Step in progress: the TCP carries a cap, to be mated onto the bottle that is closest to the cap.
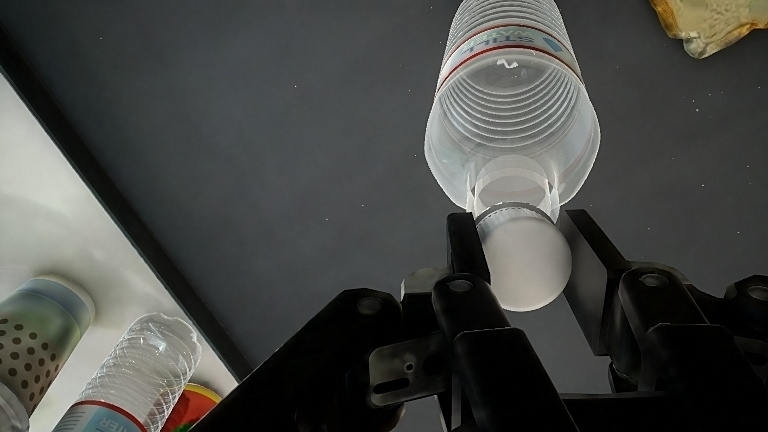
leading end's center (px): [511, 248]
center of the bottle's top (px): [512, 208]
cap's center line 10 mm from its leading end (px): [518, 258]
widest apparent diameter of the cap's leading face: 99 px
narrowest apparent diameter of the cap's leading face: 93 px
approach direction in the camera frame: [0.15, -0.52, 0.84]
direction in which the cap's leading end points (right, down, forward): [0.01, -0.21, 0.98]
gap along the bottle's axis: 14 mm
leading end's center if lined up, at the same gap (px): [513, 233]
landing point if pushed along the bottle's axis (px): [510, 222]

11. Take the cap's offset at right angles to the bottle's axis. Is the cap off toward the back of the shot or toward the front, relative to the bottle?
Toward the back

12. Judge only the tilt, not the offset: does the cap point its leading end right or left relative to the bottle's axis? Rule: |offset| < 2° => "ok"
left

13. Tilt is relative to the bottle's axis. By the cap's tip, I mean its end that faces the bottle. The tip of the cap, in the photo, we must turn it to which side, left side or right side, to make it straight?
right

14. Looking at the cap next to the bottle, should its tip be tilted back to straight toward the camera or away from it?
Its tip should be tilted back toward the camera.

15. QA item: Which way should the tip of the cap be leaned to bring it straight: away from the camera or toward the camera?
The tip should be leaned 18° toward the camera.
